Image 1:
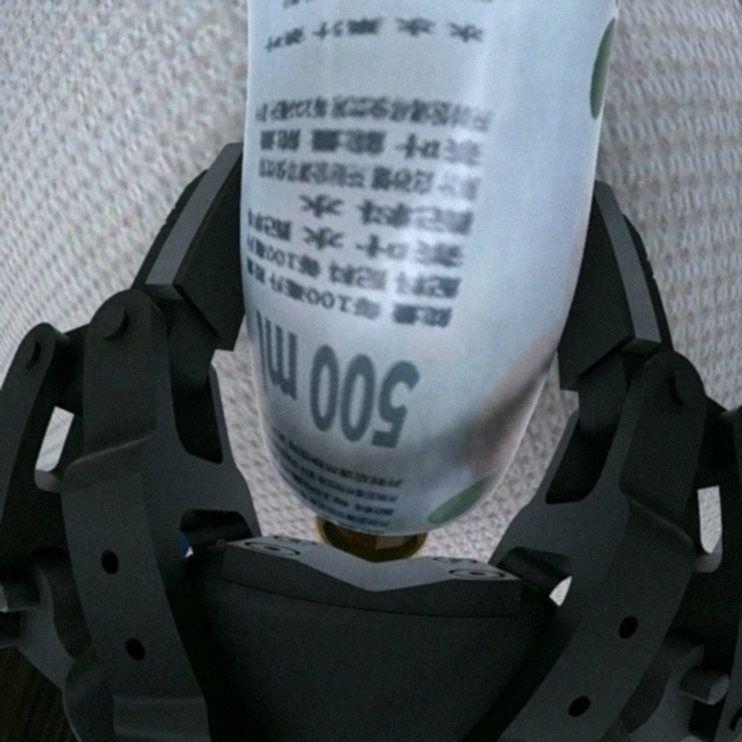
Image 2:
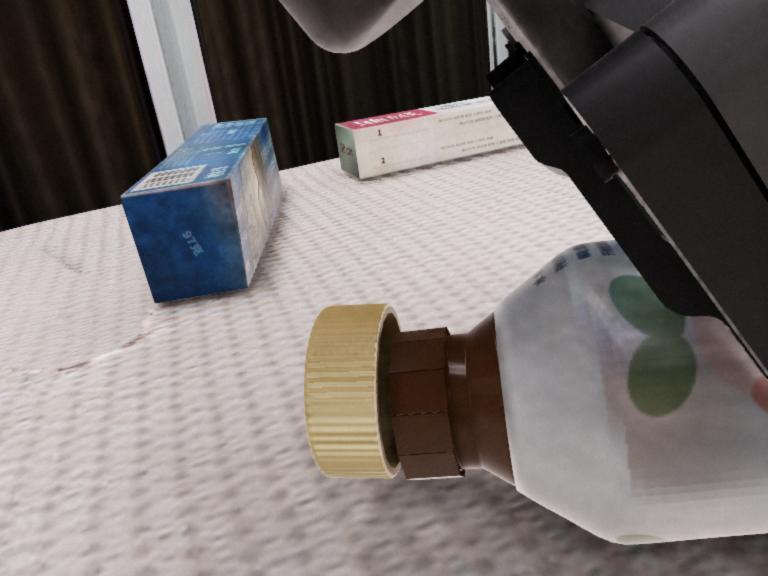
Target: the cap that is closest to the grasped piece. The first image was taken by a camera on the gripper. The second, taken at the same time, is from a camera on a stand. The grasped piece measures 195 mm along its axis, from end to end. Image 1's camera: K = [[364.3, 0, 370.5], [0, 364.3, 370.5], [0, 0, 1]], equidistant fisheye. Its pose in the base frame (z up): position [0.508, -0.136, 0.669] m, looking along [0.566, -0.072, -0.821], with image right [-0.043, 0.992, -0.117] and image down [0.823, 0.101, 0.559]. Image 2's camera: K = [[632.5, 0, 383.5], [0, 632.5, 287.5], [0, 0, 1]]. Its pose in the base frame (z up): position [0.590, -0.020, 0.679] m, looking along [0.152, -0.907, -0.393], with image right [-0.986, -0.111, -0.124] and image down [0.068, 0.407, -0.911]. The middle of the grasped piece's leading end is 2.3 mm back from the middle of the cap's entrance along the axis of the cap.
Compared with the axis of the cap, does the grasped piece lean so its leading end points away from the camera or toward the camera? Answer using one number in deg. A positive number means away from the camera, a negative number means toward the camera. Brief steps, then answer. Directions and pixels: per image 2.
If it were straight, the grasped piece would be seen about 80° from end-on
It's seen about 79° from end-on
Its tail end leans 80 - 79 = 1° toward the camera, so its leading end points away from the camera
Final answer: +1
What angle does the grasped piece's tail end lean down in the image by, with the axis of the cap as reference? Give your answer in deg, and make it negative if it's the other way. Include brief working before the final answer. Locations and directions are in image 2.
Leading end at (405, 405)
50 mm back along its center line: (641, 384)
If it were straight, that would be at (643, 401)
The difference has a component of 17.8 px up in the image
At about 4.91 px/mm, that's 17.8 / 4.91 = 3.6 mm
Its tail end leans asin(3.6 / 50) = 4° that way, so its leading end points down in the image
Final answer: -4
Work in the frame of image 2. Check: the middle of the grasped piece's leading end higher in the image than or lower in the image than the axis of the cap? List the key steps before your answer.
Leading end at (405, 405), cap at (393, 389)
Gap along the axis ≈ 2.3 mm
Pushed straight in, it lands at (395, 405)
Its miss has a component of 16.7 px down in the image
Scale that way ≈ 4.55 px/mm
Offset = 16.7 / 4.55 = 3.7 mm
Final answer: lower
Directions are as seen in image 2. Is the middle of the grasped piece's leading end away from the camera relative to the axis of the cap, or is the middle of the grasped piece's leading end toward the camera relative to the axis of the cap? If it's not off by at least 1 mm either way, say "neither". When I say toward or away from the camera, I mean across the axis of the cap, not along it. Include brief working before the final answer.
Image 2: leading end at (405, 405), cap at (393, 389)
Image 1: leading end at (378, 504), cap at (373, 517)
Let g be the gap along the axis, d the offset away from image 2's camera, and s the offset downward in image 2
s ≈ 3.7 mm
In image 2 it looks 2.5 mm out along the axis: 0.98 g + 0.18 d = 2.5
In image 1 it looks 0.8 mm across the axis (right is positive): -0.85 d + 0.53 s = 0.8
Solving: g = 2.3 mm, d = 1.4 mm
Final answer: away
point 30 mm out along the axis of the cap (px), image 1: (384, 457)
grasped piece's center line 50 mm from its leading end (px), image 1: (393, 391)
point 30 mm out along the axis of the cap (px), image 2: (531, 386)
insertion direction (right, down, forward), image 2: [-0.98, 0.05, 0.19]
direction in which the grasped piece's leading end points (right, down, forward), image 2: [-0.97, 0.13, 0.20]
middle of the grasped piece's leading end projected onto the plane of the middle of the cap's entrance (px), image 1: (377, 508)
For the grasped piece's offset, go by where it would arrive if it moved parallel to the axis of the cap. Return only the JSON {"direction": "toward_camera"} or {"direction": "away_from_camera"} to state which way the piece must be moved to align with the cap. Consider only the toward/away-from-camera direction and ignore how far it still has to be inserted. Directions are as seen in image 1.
{"direction": "toward_camera"}
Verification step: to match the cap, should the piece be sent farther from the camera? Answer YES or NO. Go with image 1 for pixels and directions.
NO
